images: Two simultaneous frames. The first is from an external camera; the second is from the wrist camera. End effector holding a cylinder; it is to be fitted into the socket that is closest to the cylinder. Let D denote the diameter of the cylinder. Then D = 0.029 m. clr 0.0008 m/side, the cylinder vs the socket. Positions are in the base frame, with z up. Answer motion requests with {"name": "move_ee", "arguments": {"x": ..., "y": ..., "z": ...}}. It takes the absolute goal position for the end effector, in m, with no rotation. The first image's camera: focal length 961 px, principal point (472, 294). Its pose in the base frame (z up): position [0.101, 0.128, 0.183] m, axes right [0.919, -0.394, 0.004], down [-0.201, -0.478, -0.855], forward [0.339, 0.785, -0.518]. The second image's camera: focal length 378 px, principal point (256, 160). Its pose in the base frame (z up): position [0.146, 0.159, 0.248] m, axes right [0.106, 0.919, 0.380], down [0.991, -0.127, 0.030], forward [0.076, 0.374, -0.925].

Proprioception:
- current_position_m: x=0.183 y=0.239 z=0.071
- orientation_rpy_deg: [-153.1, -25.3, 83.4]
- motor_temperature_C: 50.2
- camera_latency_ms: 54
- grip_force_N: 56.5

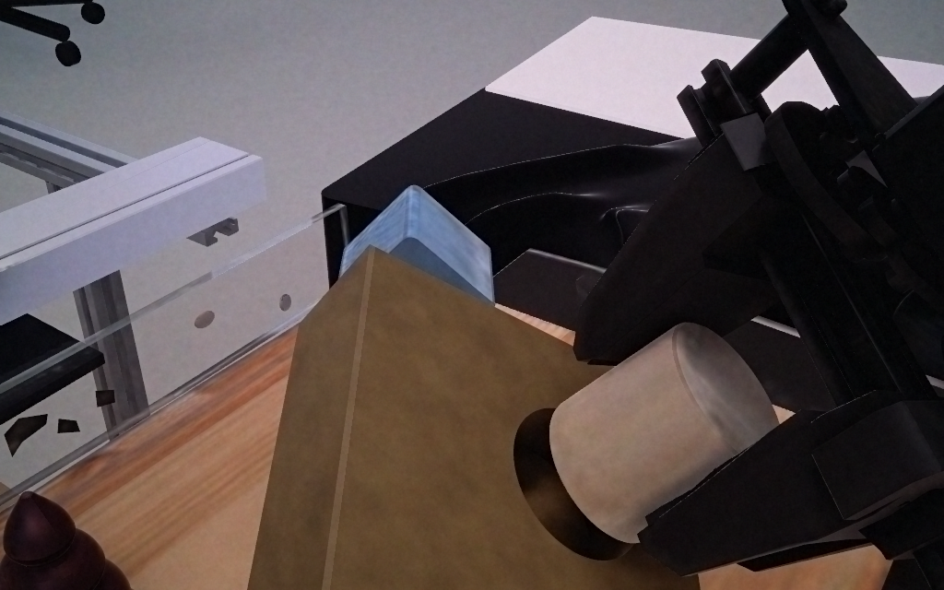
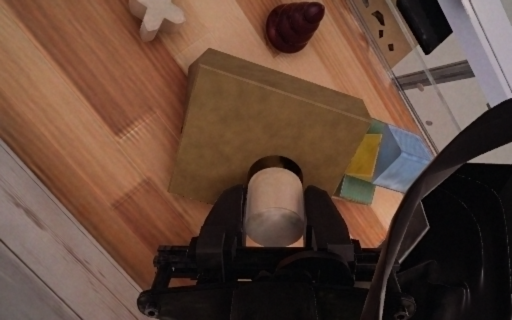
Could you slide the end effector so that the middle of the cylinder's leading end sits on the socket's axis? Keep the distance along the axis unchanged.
{"name": "move_ee", "arguments": {"x": 0.181, "y": 0.239, "z": 0.072}}
